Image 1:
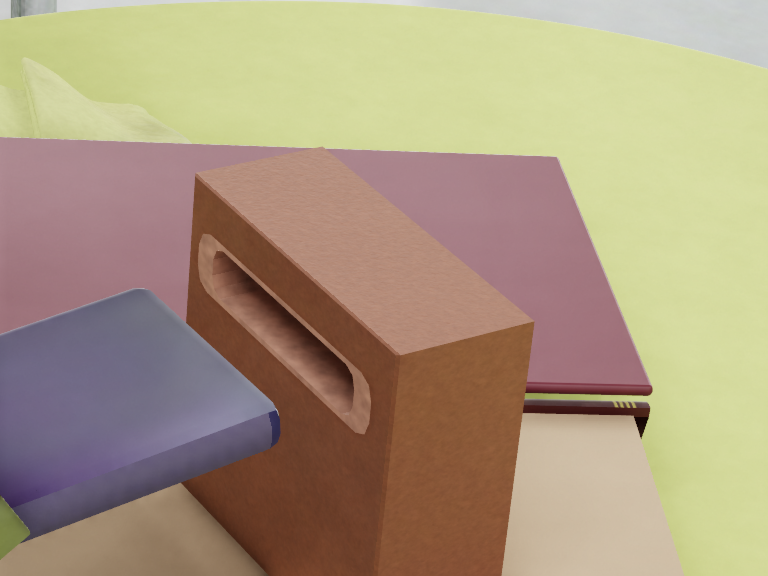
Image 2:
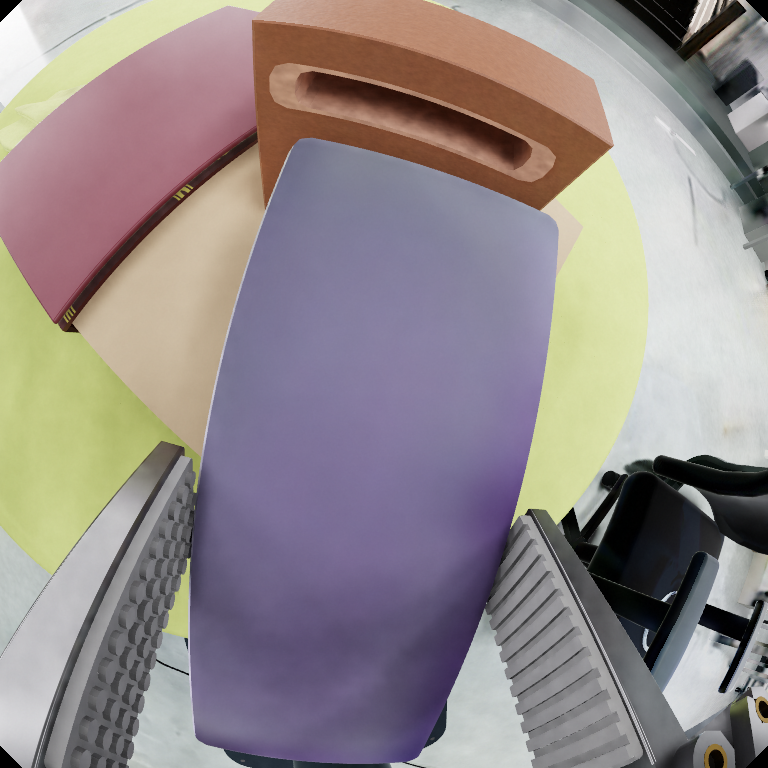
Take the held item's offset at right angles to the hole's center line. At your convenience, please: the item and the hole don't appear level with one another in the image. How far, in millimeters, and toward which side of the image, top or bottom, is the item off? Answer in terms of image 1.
Toward the bottom, 3 mm

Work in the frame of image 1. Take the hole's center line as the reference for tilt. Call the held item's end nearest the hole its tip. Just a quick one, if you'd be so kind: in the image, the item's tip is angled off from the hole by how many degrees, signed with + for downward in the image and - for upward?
-6°

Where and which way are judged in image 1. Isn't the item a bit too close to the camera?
Yes

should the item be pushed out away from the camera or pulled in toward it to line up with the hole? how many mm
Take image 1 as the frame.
pushed out away from the camera, 7 mm

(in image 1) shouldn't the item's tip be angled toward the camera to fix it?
no
